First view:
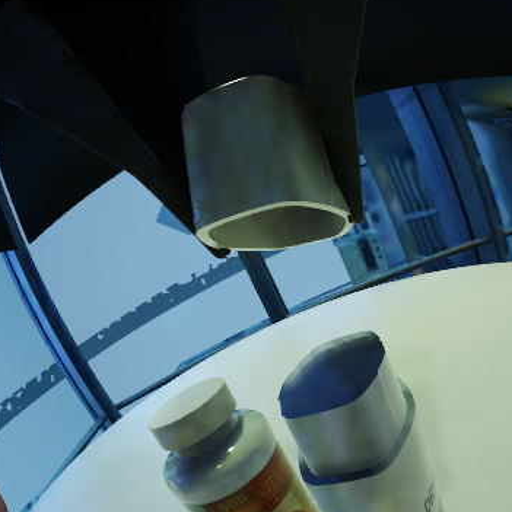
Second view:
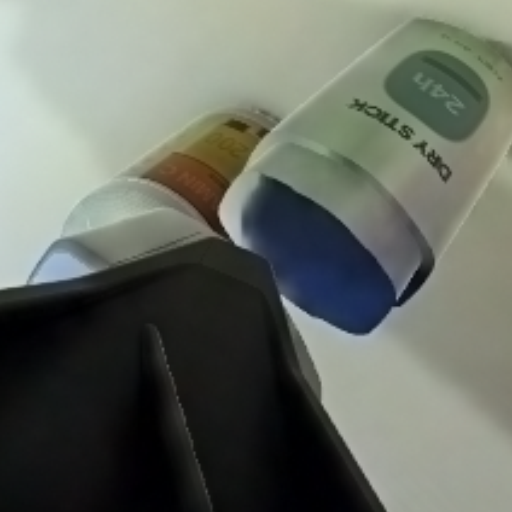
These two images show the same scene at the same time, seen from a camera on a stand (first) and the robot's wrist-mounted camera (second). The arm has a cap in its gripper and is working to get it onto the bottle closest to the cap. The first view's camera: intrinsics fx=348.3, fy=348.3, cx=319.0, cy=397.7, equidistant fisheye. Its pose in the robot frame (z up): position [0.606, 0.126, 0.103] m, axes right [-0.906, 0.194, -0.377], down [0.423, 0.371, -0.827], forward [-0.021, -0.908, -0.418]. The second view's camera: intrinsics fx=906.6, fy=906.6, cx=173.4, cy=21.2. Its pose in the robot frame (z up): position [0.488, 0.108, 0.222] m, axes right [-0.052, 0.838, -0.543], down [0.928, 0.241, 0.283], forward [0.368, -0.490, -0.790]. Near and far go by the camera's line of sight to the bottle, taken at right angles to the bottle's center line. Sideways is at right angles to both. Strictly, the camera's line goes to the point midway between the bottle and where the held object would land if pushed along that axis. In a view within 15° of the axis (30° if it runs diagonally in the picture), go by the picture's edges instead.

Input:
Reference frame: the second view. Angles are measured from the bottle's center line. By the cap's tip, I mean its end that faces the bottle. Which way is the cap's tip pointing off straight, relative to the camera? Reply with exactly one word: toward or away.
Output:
away
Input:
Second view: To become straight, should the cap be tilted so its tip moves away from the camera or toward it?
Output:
It should be tilted so its tip moves toward the camera.
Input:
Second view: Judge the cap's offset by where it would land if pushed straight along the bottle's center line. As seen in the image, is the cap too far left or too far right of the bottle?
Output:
Too far left
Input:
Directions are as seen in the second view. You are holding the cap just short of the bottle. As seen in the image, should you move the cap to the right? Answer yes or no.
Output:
Yes
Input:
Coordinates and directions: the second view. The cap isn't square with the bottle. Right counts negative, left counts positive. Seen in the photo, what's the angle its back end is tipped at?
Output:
13.5°
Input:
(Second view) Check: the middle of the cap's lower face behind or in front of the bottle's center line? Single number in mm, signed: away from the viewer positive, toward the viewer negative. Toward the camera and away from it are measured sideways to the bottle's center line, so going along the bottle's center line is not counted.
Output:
-0.7
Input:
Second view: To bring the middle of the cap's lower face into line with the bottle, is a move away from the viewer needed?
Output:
yes
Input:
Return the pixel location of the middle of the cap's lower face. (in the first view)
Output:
[284, 232]
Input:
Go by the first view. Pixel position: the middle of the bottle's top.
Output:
[332, 366]
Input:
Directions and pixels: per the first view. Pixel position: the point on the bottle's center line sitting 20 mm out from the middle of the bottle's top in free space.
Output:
[298, 286]
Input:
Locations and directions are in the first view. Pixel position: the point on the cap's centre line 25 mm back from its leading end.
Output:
[265, 134]
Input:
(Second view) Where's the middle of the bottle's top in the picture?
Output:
[302, 253]
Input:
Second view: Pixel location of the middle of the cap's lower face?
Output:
[213, 325]
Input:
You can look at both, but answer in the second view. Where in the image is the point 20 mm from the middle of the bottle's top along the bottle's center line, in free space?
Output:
[256, 304]
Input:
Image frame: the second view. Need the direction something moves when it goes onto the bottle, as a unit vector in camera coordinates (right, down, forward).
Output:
[0.54, -0.28, 0.79]
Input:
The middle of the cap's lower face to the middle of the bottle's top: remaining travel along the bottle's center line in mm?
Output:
32.0 mm
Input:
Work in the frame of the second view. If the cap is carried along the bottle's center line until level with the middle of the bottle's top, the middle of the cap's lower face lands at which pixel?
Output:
[292, 240]
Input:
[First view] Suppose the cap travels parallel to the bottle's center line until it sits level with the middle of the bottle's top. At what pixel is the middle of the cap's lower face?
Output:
[338, 359]
